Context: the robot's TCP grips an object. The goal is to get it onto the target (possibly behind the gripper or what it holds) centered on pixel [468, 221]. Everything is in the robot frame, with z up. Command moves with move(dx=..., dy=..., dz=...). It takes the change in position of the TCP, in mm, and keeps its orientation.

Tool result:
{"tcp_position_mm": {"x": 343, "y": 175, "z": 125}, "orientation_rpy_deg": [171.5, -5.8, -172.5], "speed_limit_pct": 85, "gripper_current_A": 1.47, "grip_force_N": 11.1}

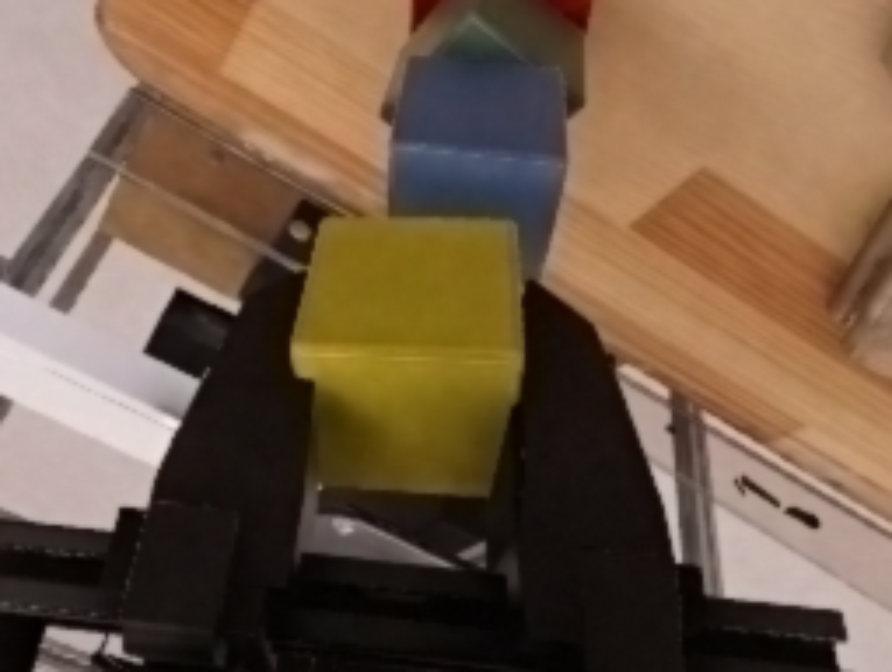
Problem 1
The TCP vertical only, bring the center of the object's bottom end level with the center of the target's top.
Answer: move(dx=0, dy=0, dz=-18)
